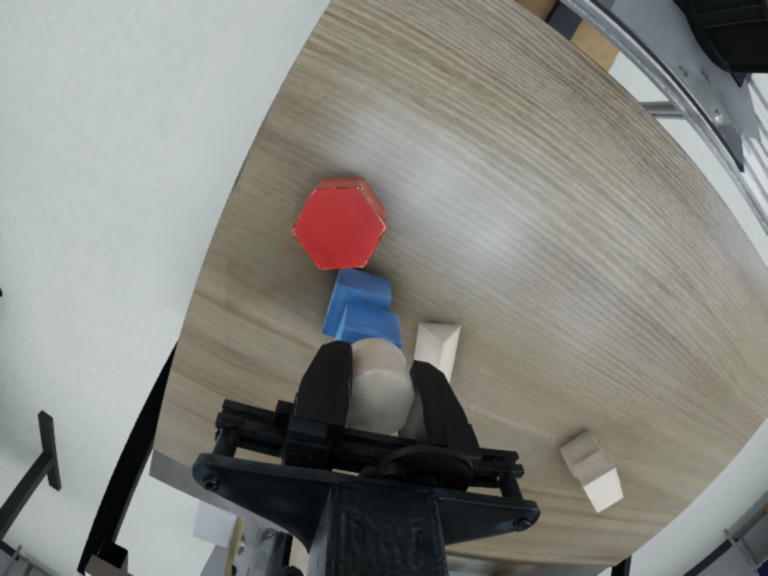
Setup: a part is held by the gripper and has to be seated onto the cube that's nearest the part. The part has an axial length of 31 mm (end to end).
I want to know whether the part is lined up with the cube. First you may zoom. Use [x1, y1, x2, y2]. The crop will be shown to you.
[250, 320, 430, 500]
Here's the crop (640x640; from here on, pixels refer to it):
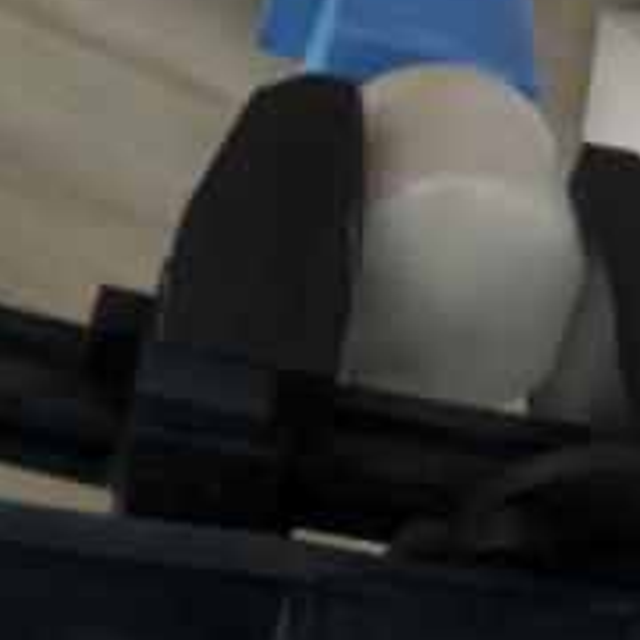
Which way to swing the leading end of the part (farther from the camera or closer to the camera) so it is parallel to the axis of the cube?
closer
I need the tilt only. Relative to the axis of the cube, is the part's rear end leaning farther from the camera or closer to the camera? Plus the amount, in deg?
7 deg closer
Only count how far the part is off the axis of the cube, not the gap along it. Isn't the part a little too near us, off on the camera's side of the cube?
Yes
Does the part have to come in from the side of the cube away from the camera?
No
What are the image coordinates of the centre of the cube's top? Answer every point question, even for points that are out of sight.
(404, 148)
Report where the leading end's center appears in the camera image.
(436, 170)
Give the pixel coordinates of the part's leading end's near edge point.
(437, 60)
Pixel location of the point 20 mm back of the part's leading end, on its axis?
(445, 253)
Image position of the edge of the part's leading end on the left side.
(316, 170)
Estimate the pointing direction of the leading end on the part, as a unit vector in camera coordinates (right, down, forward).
[-0.08, -0.26, 0.96]
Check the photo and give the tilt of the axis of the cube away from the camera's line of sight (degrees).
33
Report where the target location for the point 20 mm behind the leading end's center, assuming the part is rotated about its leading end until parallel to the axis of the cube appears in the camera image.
(436, 272)
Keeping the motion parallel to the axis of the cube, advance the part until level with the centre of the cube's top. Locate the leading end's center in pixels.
(436, 134)
